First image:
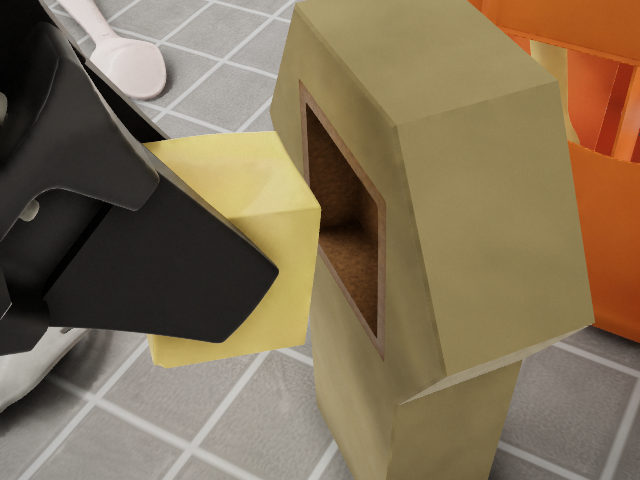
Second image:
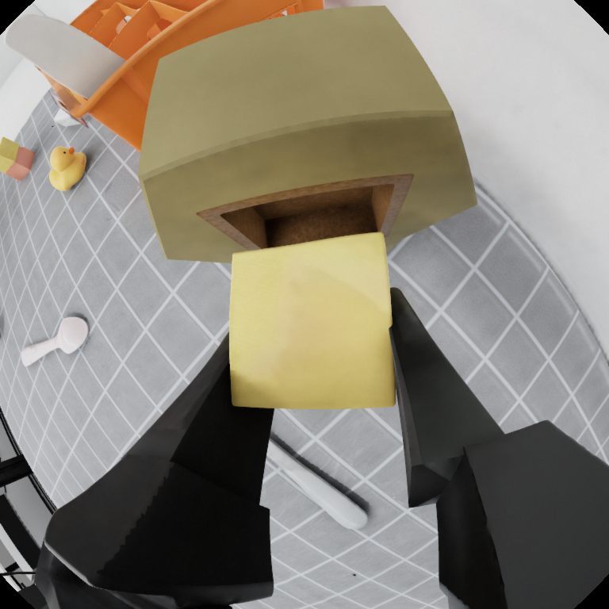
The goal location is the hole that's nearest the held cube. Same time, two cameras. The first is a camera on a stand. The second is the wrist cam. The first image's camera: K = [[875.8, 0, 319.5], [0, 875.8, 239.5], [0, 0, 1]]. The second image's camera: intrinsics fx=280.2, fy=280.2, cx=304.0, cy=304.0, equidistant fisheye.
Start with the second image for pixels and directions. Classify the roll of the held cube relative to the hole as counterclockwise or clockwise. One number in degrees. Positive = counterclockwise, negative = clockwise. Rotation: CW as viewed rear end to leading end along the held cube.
7.2
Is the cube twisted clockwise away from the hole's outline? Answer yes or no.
No
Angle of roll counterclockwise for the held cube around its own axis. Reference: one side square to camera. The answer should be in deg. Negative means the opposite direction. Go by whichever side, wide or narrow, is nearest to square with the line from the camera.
11.7
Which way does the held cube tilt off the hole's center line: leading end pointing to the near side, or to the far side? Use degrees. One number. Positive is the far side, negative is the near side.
8.5
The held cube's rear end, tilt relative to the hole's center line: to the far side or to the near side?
near side
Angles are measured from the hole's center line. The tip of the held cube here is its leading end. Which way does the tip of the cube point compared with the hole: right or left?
Right
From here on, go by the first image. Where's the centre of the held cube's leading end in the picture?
[294, 234]
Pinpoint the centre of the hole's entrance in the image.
[341, 220]
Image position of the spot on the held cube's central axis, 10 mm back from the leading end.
[251, 239]
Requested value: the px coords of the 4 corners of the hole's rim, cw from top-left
[305, 101], [379, 204], [377, 339], [312, 233]
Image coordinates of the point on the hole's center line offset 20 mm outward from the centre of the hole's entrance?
[259, 245]
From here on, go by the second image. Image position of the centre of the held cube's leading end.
[321, 265]
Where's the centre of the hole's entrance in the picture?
[316, 225]
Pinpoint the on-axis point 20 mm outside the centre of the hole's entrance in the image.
[328, 296]
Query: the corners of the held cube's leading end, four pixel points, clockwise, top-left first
[231, 251], [385, 228], [386, 277], [284, 287]
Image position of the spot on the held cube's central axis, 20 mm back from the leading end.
[325, 340]
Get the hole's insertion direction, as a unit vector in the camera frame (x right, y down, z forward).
[-0.15, -0.99, 0.06]
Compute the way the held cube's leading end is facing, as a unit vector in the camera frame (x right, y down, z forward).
[-0.03, -0.98, 0.20]
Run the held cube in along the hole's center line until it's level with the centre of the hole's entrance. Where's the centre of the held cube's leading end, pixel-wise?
[315, 225]
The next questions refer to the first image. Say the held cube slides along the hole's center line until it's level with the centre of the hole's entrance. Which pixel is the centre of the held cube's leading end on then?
[340, 220]
